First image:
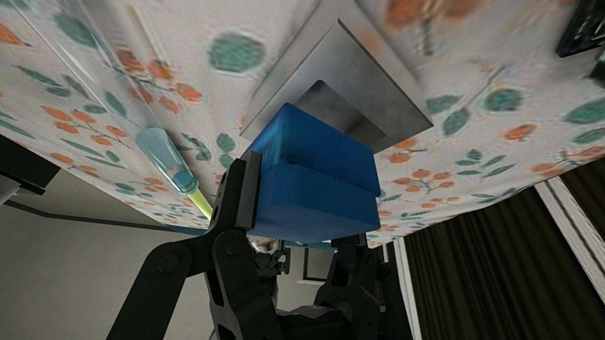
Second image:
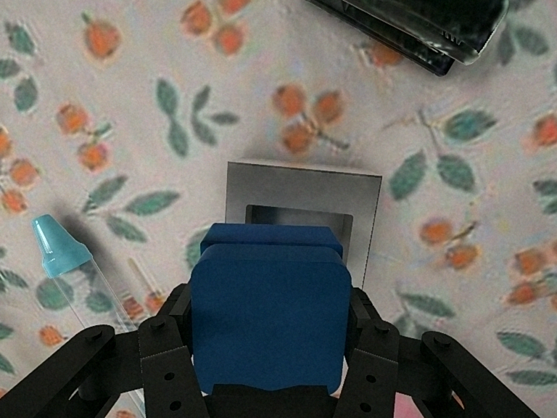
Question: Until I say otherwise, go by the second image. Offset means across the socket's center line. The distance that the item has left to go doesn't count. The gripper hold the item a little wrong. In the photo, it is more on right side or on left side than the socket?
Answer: Left side
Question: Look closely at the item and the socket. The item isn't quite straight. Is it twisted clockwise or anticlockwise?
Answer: anticlockwise
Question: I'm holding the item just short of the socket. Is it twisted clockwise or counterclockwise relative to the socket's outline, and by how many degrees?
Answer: Counterclockwise, 3 degrees.
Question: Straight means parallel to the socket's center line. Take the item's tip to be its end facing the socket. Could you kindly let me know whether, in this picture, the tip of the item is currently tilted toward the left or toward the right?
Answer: The tip is tilted toward the left.
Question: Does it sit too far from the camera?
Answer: Yes.
